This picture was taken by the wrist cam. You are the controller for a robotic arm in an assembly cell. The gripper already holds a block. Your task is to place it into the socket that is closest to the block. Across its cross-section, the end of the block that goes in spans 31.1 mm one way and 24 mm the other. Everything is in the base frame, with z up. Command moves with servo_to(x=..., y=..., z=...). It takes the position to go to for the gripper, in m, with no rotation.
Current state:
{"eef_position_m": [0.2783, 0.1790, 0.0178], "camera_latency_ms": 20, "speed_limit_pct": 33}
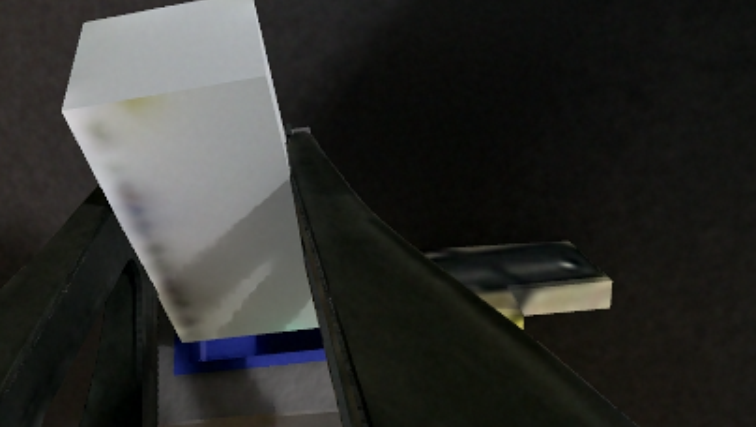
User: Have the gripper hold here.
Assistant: servo_to(x=0.2783, y=0.1790, z=0.0178)
